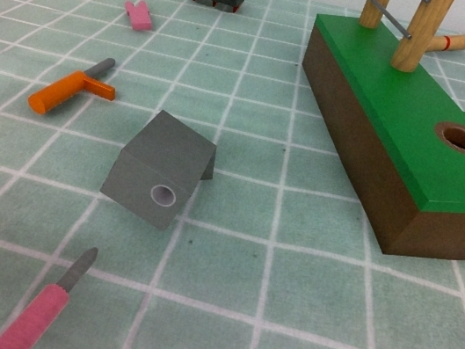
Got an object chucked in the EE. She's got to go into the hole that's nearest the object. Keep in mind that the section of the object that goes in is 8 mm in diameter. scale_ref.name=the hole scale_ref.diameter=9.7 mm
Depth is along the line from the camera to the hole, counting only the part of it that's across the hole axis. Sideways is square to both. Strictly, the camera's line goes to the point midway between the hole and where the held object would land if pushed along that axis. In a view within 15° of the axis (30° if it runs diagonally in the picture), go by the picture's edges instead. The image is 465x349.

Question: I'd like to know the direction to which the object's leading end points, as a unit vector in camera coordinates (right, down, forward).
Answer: [0.25, -0.40, 0.88]

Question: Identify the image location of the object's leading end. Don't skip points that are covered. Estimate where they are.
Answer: x=96, y=249

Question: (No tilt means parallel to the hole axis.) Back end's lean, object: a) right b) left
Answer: b

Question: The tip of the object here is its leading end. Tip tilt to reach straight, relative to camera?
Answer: 2° toward the camera.

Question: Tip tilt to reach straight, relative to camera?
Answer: 2° toward the camera.

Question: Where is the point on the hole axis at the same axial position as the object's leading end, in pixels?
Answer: x=125, y=255

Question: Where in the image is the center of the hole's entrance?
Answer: x=163, y=195

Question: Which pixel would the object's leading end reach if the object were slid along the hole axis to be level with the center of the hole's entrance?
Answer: x=139, y=191

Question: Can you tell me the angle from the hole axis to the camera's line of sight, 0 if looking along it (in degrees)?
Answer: 43
